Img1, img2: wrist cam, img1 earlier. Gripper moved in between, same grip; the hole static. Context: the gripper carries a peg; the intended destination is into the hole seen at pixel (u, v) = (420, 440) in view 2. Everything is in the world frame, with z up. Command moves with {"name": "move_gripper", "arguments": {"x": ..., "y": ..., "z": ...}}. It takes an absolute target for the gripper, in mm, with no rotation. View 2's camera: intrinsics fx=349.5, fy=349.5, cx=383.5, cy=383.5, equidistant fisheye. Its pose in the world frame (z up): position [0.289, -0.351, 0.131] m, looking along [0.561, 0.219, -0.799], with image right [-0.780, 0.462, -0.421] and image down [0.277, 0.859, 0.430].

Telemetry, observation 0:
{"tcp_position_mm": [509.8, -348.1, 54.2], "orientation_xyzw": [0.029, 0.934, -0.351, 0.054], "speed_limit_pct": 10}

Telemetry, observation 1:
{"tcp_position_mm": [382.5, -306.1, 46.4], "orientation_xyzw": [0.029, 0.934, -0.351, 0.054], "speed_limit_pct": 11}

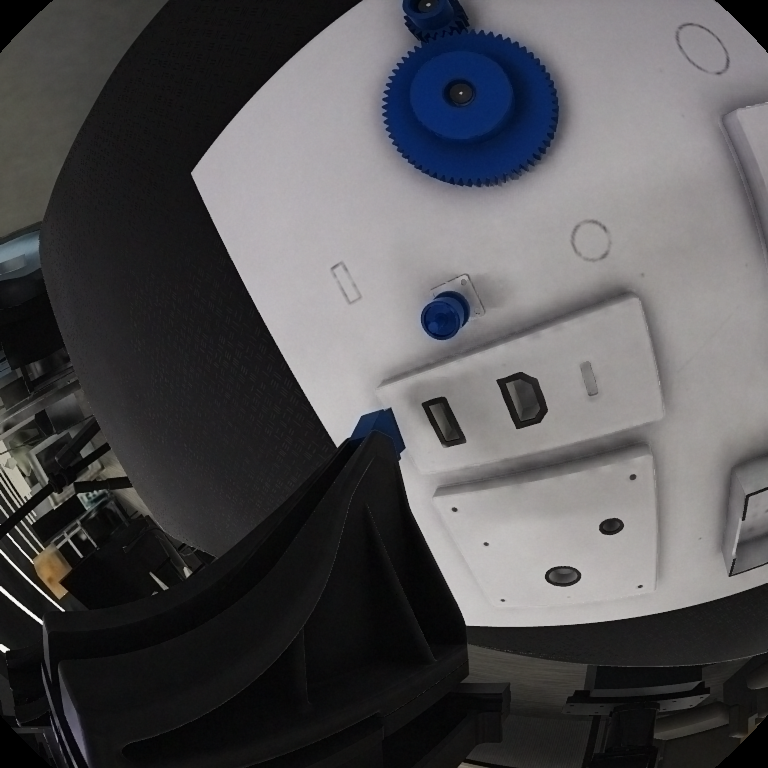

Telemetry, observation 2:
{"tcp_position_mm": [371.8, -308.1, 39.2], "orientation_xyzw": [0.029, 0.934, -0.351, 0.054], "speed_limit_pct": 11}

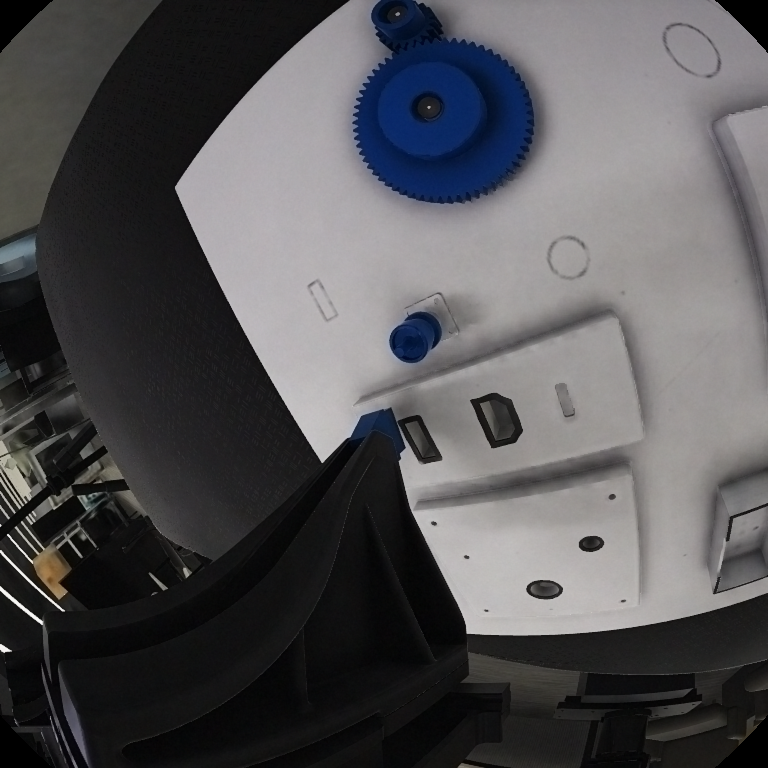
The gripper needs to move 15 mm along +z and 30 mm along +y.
{"name": "move_gripper", "arguments": {"x": 371.8, "y": -278.1, "z": 54.2}}
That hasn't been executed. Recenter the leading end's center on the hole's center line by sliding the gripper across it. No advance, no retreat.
{"name": "move_gripper", "arguments": {"x": 367.0, "y": -296.2, "z": 39.2}}
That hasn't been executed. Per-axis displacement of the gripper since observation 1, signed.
[-10.7, -2.0, -7.2]
